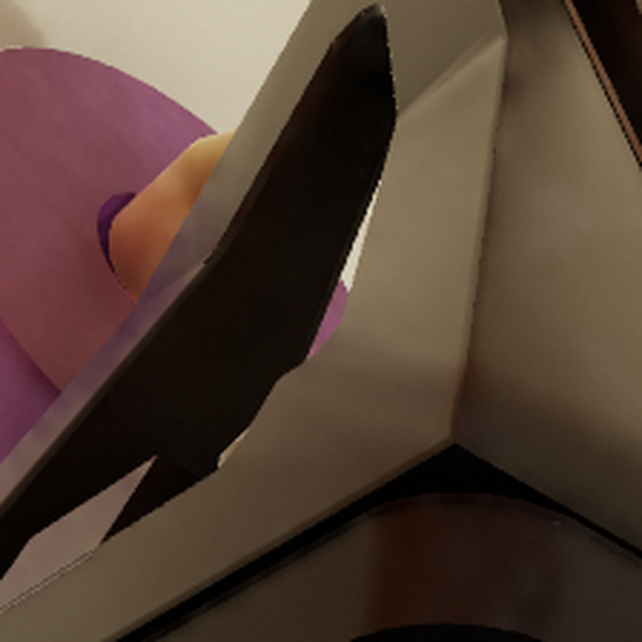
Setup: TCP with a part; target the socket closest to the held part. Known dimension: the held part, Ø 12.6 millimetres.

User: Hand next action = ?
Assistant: Tilt the part's back end 6° away from the camera, pivoting on its leading end. Shift the part 3.2 mm away from the camera. Then push it straight in.
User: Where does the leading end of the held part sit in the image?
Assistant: [162, 278]
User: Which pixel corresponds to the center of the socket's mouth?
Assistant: [172, 268]
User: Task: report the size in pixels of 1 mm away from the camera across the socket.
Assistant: 6.1
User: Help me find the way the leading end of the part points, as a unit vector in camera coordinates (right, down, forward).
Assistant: [-0.63, 0.61, 0.49]
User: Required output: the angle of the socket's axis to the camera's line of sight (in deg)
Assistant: 60°
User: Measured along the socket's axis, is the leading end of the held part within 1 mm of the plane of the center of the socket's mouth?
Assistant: Yes
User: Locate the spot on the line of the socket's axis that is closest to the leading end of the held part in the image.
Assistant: [176, 264]
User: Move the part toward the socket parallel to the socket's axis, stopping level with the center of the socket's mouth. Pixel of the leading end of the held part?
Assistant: [158, 282]
